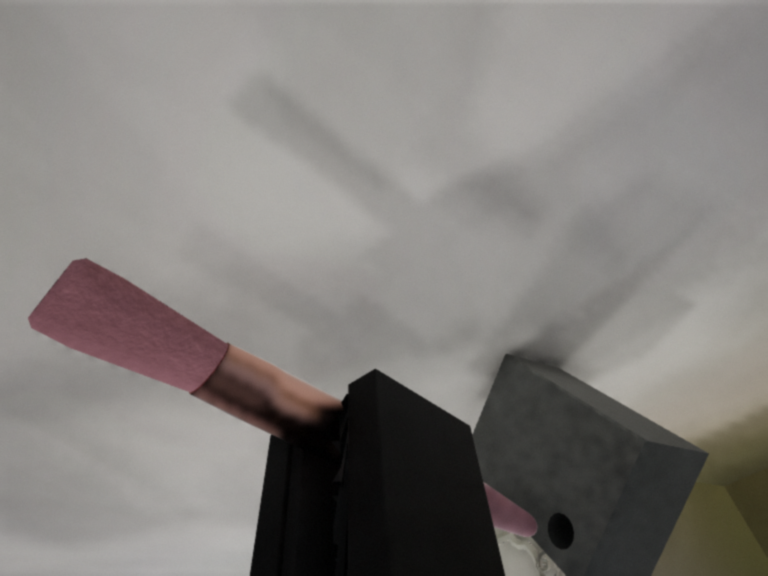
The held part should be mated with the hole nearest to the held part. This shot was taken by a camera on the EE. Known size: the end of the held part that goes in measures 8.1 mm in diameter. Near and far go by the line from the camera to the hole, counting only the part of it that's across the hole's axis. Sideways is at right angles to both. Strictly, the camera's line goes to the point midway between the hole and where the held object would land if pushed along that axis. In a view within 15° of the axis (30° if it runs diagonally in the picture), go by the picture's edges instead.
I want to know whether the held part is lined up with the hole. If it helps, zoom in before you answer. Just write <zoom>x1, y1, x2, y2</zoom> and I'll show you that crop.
<zoom>430, 416, 590, 576</zoom>
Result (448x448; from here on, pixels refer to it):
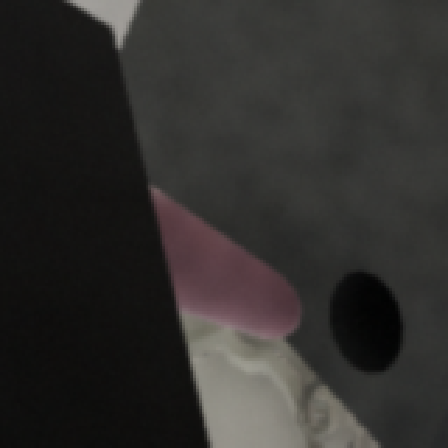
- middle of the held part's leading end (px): (283,312)
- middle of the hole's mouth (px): (365,321)
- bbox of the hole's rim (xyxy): [329, 271, 402, 373]
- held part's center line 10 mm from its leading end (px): (226,284)
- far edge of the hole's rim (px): (329,319)
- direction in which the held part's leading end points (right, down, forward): [0.67, 0.52, 0.53]
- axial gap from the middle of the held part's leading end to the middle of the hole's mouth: 11.0 mm
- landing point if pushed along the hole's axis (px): (367,318)
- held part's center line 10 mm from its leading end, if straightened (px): (201,307)
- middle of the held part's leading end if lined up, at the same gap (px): (281,316)
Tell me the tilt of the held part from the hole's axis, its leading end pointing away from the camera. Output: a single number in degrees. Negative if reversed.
+15
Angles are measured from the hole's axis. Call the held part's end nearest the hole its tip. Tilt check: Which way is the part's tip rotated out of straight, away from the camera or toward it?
The tip is rotated 15° away from the camera.
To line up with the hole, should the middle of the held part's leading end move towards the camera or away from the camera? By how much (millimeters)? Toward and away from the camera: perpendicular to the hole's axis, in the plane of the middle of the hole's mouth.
away, 0.3 mm
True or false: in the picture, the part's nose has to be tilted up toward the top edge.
True
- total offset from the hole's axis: 0.5 mm
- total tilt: 19°
